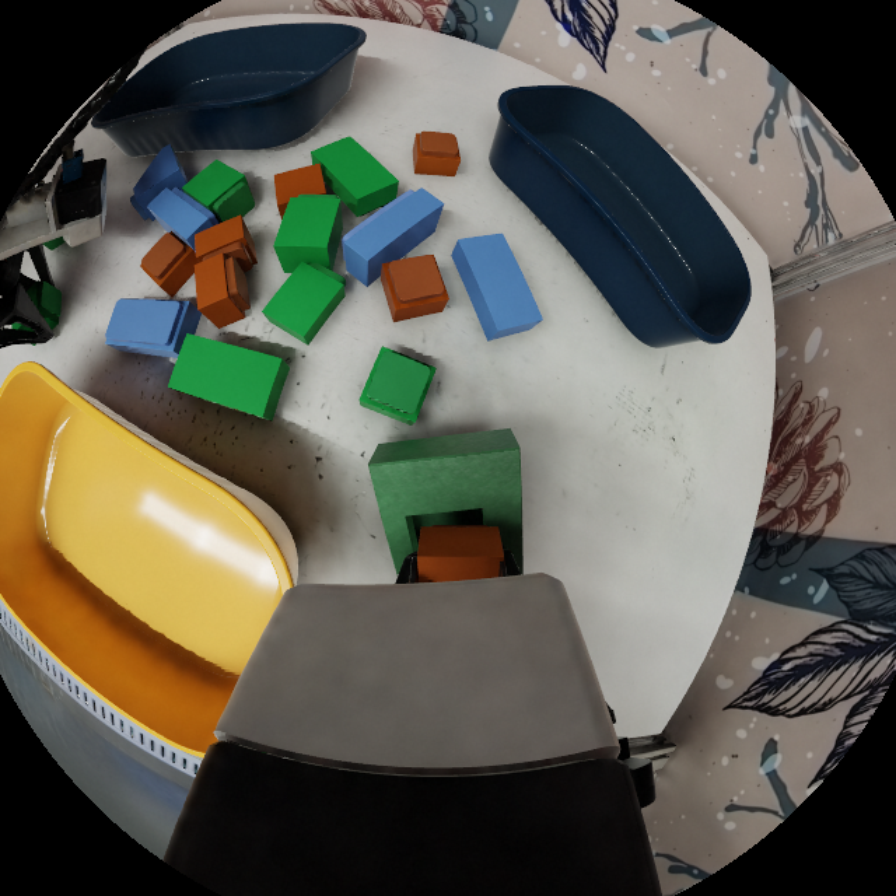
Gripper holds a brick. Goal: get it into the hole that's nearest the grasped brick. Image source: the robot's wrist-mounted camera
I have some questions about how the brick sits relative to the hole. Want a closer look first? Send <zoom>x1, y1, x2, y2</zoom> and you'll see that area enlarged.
<zoom>360, 430, 570, 640</zoom>
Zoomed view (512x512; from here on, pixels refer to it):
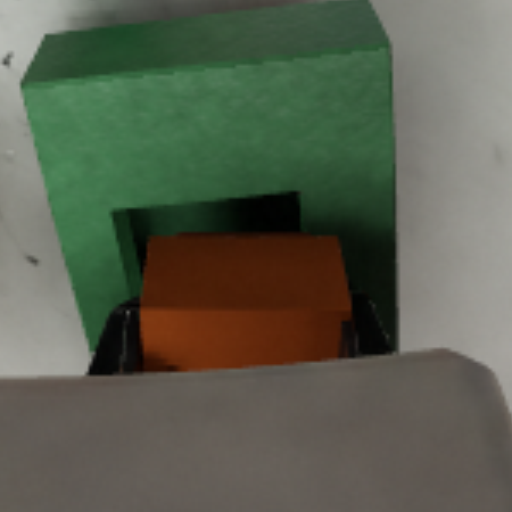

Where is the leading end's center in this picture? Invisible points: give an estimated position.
[241, 289]

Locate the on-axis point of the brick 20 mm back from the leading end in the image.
[243, 366]

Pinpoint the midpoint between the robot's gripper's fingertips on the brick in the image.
[238, 318]

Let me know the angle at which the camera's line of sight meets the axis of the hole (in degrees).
38°

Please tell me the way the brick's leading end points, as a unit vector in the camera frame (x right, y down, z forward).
[0.01, -0.39, 0.92]

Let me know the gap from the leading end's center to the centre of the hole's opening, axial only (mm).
4 mm

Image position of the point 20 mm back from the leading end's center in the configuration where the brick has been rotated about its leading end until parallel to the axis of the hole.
[244, 365]

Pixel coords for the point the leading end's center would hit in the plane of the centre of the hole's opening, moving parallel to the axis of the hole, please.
[241, 277]

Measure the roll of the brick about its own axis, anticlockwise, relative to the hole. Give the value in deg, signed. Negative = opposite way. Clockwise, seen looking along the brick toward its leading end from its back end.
-7

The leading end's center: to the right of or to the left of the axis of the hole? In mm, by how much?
Right, 5 mm

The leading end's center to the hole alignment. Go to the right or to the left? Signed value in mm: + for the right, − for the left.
-5
